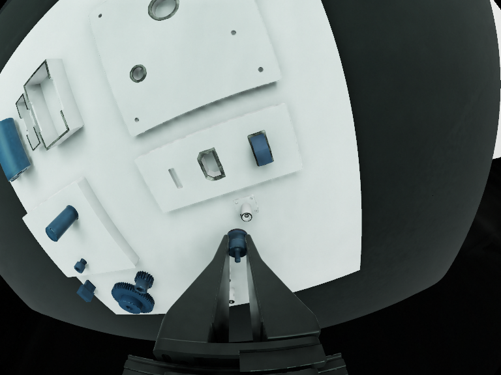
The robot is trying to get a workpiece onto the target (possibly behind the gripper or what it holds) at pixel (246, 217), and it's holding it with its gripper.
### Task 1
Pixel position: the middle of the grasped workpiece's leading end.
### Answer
[237, 235]
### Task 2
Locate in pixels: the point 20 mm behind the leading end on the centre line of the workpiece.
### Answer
[237, 259]
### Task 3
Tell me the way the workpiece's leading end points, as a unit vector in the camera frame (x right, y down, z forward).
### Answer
[-0.05, -0.59, 0.81]
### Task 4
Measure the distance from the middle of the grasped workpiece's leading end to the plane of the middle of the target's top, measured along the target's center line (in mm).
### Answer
19.7 mm
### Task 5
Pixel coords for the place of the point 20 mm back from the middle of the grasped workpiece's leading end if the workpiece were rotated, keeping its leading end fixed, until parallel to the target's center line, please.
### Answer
[237, 256]
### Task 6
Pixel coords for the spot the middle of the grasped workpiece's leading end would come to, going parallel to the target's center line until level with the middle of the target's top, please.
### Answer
[237, 218]
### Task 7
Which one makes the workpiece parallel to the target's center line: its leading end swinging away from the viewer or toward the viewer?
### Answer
Away
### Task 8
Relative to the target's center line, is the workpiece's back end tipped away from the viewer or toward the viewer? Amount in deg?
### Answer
Away, 9°
